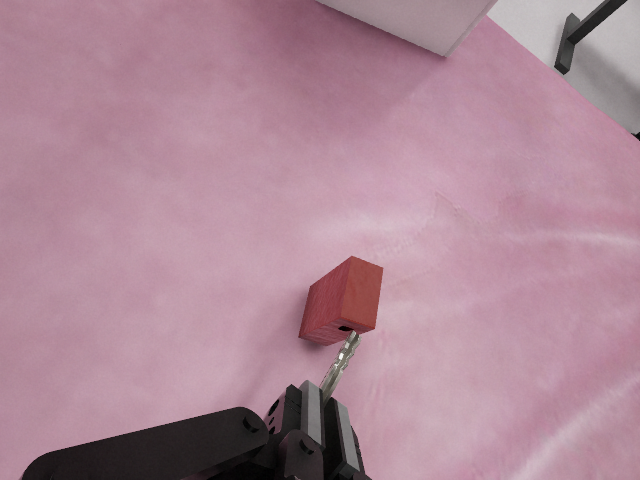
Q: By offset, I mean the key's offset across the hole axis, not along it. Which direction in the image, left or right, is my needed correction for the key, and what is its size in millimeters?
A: Left, 4.9 mm
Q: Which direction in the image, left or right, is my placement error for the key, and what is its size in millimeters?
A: Right, 4.9 mm
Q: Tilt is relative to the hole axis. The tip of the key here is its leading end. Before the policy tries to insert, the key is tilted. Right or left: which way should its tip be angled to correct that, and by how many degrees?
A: Left, 19 degrees
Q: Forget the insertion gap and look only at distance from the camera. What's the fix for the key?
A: Move it away from the camera.
